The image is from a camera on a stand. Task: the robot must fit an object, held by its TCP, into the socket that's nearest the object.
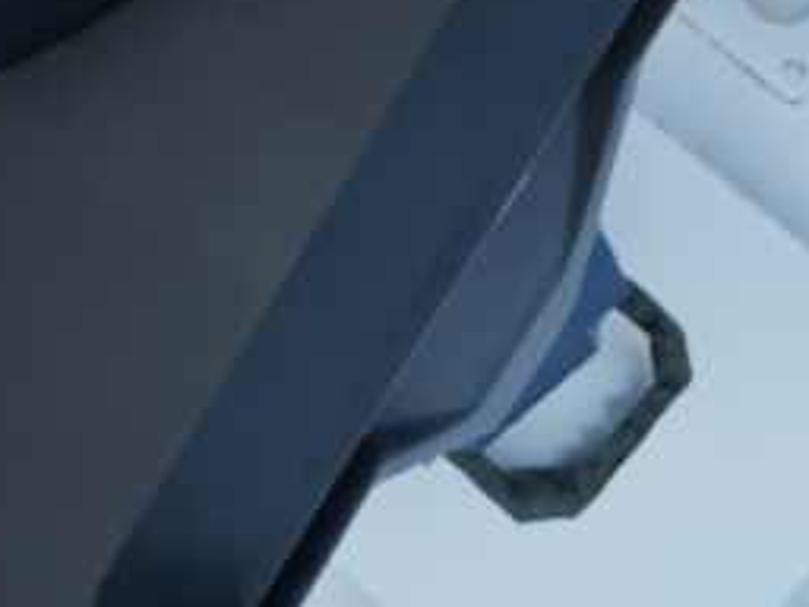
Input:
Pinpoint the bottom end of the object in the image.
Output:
(509, 367)
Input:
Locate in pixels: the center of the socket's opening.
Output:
(572, 397)
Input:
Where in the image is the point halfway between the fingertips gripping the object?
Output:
(454, 296)
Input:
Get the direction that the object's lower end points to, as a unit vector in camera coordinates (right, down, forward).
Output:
[0.13, 0.35, 0.93]
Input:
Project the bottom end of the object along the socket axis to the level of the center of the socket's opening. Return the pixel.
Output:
(514, 415)
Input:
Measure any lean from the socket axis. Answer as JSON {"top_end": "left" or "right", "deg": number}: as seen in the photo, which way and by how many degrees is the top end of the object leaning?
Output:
{"top_end": "left", "deg": 11}
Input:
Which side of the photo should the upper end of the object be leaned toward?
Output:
The right.
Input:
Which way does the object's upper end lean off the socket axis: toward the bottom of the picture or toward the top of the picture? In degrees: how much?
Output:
Up, 6°
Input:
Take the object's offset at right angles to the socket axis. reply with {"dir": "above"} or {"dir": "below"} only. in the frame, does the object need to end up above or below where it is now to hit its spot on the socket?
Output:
{"dir": "above"}
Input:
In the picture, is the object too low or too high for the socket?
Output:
It's too low in the picture.
